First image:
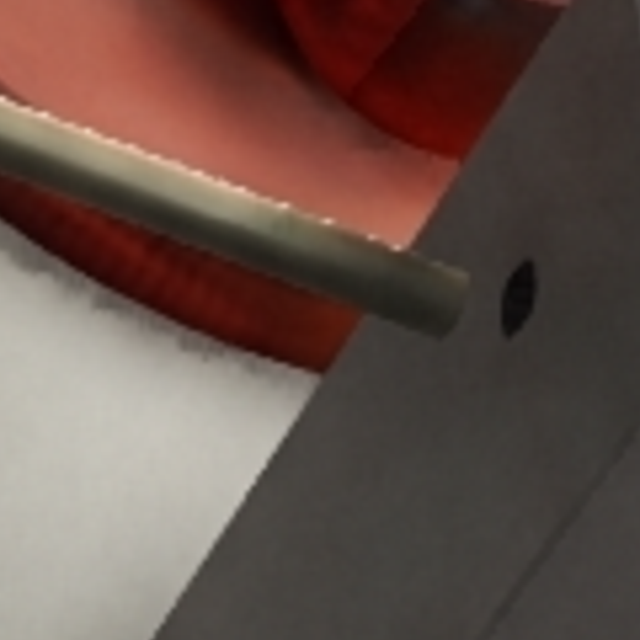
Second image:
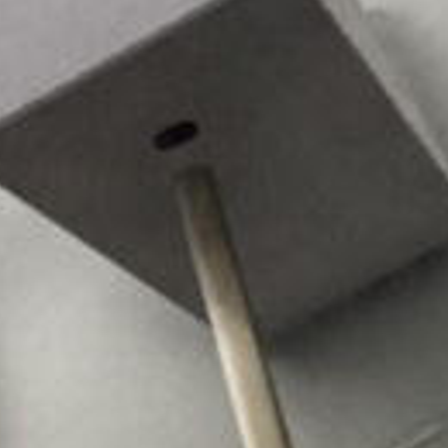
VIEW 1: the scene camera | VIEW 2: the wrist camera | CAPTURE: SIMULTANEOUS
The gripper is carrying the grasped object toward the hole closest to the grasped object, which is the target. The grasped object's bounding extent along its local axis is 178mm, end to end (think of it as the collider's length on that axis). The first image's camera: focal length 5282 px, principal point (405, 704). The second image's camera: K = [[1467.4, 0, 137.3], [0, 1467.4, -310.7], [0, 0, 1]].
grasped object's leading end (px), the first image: (452, 306)
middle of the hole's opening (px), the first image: (518, 298)
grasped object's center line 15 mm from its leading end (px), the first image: (249, 229)
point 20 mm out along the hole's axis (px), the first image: (243, 224)
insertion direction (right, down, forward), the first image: [0.90, 0.21, 0.39]
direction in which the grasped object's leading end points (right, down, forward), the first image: [0.89, 0.31, 0.34]
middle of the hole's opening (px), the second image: (175, 135)
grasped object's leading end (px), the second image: (192, 175)
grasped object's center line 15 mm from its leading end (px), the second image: (232, 318)
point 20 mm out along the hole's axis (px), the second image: (250, 317)
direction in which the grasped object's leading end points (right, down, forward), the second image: [-0.23, -0.70, 0.68]
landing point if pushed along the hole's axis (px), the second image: (180, 146)
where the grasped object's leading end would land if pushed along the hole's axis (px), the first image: (499, 319)
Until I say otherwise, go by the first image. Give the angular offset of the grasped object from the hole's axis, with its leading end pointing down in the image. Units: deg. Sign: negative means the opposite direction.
6
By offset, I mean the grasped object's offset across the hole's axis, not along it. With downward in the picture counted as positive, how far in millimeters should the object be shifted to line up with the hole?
-1.7 mm
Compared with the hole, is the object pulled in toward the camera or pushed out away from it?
Pushed out
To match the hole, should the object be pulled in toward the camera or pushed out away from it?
Pulled in
